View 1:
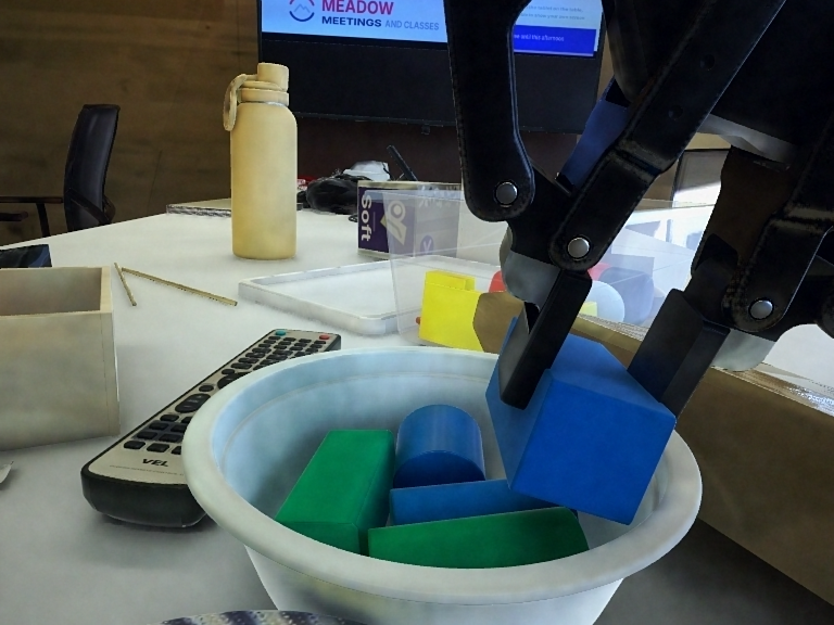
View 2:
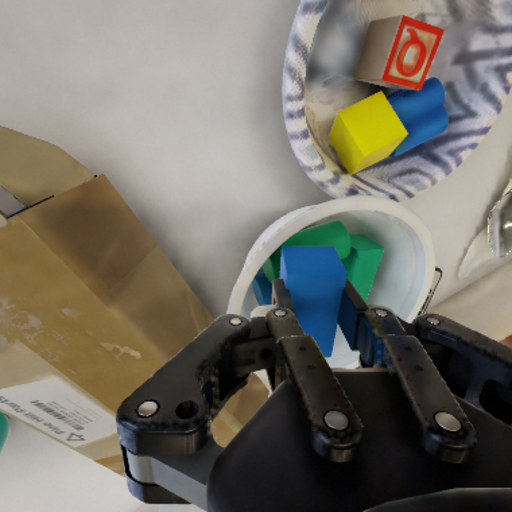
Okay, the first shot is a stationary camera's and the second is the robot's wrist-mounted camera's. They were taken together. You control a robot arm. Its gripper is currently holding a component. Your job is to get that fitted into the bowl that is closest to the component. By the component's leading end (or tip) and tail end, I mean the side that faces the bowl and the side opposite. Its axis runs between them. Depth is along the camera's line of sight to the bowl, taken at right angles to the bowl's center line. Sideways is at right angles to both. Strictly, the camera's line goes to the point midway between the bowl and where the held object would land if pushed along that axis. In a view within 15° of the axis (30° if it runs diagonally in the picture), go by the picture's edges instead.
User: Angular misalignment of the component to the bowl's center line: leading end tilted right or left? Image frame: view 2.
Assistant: right

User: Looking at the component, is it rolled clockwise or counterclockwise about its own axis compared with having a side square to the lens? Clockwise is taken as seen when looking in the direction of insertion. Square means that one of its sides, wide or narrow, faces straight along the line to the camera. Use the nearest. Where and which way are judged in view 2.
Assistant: clockwise

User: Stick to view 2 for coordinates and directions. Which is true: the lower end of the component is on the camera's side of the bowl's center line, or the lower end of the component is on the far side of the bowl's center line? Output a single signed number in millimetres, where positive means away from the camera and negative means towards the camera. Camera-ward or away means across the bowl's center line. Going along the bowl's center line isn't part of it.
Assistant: -35.3

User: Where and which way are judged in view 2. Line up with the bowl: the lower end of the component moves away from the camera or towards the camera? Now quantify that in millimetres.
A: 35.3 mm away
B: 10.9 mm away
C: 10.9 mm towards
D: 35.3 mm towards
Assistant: A
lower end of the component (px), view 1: [544, 449]
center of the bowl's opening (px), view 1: [440, 421]
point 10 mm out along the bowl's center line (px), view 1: [442, 393]
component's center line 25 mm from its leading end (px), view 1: [576, 370]
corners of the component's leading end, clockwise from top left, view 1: [484, 395], [568, 420], [630, 528], [508, 492]
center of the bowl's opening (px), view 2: [336, 305]
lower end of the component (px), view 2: [303, 287]
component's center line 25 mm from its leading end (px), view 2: [310, 315]
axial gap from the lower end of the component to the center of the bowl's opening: 4.0 mm
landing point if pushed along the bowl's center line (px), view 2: [300, 284]
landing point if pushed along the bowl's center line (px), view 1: [542, 462]

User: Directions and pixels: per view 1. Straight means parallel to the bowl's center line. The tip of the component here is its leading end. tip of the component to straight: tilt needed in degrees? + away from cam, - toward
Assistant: +3°

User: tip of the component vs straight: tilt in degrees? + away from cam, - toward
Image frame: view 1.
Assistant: -3°

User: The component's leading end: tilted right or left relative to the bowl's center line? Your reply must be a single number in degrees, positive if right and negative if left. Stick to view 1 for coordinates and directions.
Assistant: -14

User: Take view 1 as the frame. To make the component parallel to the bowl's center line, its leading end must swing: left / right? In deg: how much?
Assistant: right, 14°
